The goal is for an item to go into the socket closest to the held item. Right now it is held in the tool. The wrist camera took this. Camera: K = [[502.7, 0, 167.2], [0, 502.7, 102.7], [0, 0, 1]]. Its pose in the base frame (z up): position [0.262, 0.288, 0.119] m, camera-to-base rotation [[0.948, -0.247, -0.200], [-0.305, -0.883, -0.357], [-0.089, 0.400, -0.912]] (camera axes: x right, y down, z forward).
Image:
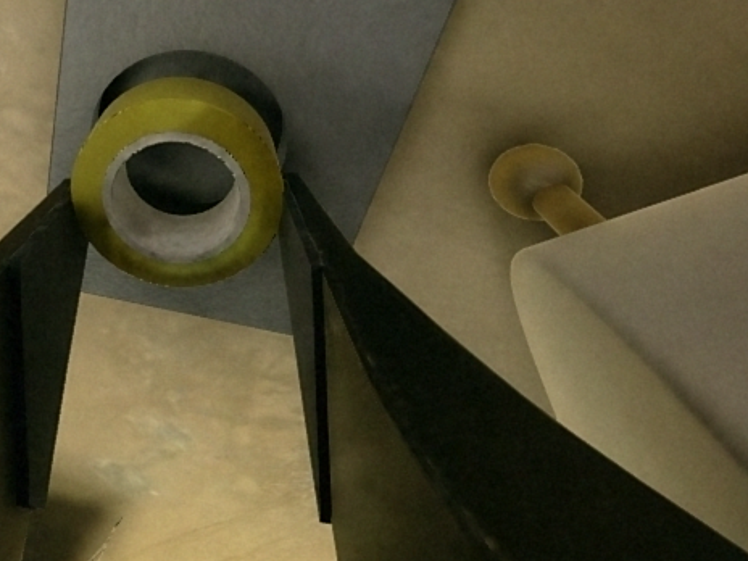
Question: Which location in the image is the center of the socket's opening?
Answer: (187, 143)

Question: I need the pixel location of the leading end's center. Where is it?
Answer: (180, 166)

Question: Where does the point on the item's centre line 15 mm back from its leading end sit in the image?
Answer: (176, 196)

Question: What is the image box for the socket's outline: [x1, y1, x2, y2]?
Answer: [90, 50, 287, 224]

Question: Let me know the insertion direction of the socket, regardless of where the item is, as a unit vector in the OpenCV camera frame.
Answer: [0.09, -0.40, 0.91]

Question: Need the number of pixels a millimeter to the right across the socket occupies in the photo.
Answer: 3.7

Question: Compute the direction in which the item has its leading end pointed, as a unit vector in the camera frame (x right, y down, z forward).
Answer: [0.10, -0.33, 0.94]

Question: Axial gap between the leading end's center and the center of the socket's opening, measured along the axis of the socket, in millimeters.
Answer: 8.2 mm

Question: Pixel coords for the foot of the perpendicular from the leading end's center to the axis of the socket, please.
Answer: (185, 159)

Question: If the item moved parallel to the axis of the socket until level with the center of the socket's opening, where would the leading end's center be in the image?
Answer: (182, 151)

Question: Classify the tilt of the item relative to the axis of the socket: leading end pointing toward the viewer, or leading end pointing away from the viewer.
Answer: away

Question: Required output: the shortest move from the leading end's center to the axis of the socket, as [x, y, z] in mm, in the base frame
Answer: [1.8, 1.9, 0.0]

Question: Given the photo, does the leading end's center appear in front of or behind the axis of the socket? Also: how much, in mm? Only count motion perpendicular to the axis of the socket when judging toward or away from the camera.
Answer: behind, 2.4 mm

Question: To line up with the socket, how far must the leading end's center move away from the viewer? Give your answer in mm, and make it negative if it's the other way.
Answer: -2.4

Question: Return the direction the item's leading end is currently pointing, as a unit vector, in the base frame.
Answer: [-0.01, -0.07, -1.00]

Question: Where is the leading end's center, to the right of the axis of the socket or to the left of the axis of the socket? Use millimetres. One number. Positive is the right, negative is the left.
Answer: -0.9

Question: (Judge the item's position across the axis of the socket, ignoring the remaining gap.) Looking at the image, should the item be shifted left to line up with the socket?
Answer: No

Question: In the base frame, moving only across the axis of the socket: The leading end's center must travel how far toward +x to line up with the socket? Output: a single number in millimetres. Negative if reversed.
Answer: 1.8
